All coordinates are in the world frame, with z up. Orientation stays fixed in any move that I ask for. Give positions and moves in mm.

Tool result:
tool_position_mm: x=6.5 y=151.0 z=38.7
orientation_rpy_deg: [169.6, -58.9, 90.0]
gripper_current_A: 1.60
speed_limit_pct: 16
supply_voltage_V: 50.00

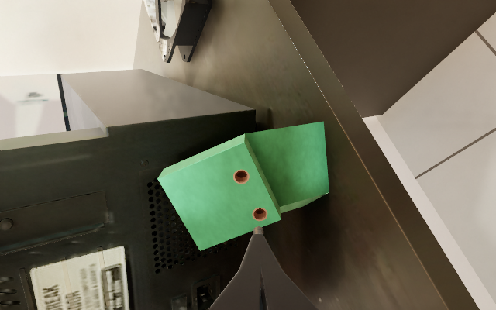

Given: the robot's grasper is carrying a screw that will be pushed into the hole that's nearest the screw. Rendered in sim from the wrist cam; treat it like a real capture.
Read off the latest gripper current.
1.60 A
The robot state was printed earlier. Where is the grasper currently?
x=6.5 y=151.0 z=38.7
